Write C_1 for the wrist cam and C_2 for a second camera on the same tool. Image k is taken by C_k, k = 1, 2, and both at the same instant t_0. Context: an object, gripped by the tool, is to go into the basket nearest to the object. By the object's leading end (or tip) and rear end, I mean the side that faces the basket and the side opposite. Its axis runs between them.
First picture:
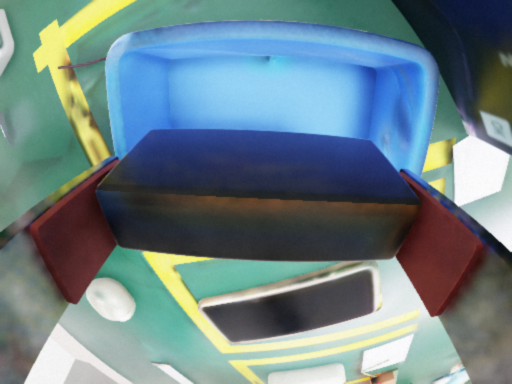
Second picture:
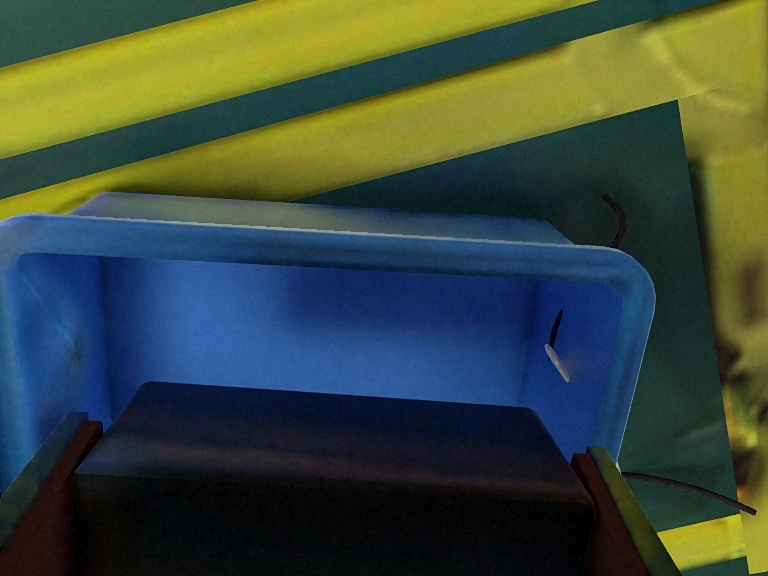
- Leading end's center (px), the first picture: (260, 156)
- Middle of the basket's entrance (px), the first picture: (272, 143)
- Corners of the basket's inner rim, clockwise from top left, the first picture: (115, 49), (431, 63), (393, 233), (139, 222)
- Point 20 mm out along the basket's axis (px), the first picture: (272, 160)
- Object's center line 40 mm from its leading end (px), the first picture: (258, 229)
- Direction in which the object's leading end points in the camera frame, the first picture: [0.03, -0.58, 0.81]
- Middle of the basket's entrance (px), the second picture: (318, 437)
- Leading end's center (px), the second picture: (338, 439)
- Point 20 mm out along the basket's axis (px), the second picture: (316, 491)
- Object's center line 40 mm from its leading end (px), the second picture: (336, 542)
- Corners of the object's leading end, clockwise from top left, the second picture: (142, 377), (535, 405), (520, 496), (141, 473)
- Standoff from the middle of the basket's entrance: 0.0060 m
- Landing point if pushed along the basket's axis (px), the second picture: (338, 424)
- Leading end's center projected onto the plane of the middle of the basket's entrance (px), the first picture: (260, 152)
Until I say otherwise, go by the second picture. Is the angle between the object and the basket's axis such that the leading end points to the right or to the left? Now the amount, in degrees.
Right, 1 degree
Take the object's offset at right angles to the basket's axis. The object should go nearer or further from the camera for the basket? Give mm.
Further, 3.5 mm.
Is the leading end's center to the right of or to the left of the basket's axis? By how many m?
Right, 0.0047 m
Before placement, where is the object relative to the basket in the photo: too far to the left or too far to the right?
It's too far to the right.
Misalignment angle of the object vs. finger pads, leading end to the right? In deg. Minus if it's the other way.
0
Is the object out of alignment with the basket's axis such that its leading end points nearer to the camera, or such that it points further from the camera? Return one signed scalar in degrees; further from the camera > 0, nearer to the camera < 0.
9
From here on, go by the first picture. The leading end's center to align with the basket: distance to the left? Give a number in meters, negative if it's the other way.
-0.0045
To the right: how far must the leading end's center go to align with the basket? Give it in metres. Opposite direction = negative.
0.0045
